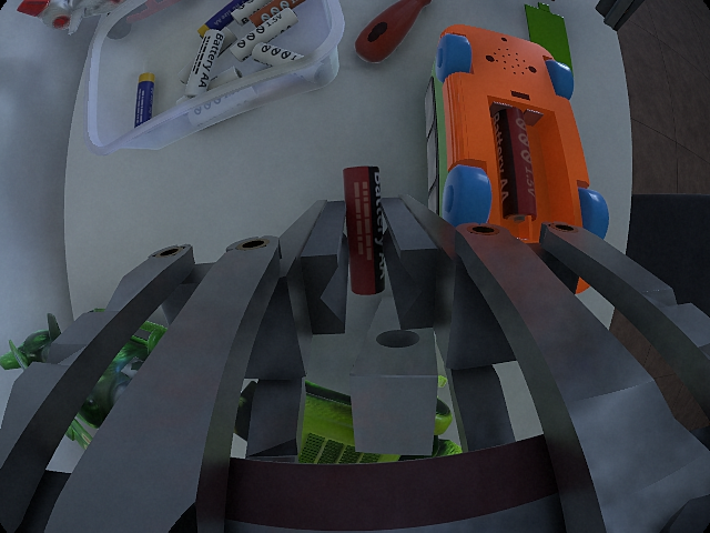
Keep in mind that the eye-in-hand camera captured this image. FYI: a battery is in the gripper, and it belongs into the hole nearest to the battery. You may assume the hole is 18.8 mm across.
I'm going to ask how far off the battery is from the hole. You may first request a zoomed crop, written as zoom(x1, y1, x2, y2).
zoom(240, 140, 500, 400)
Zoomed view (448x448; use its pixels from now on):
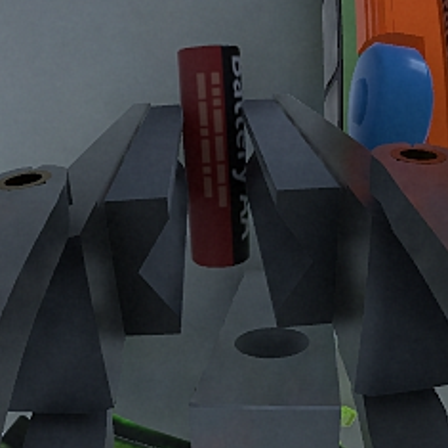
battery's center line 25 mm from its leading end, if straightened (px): [215, 157]
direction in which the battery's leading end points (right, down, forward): [0.07, 0.97, 0.25]
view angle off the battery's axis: 71°
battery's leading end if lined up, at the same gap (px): [270, 261]
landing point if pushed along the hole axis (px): [225, 343]
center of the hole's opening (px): [272, 341]
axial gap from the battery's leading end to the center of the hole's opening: 0.0209 m
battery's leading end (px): [221, 263]
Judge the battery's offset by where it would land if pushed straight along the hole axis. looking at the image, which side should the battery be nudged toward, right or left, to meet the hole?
right
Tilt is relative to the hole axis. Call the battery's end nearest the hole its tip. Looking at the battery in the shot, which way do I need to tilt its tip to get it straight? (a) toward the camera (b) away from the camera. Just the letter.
a
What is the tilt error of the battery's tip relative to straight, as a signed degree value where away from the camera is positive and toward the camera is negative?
+4°
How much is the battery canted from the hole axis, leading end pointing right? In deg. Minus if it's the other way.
0
